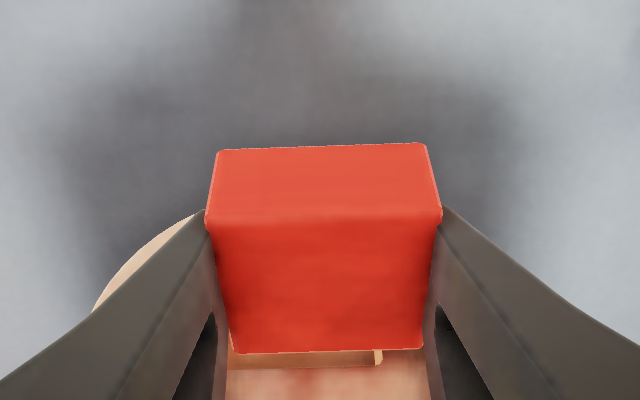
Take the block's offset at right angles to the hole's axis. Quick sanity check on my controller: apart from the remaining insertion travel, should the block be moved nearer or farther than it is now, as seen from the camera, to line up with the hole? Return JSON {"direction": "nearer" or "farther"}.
{"direction": "farther"}

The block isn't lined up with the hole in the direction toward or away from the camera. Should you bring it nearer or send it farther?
Farther

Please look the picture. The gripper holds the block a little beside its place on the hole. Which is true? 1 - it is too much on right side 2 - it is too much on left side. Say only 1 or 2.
1
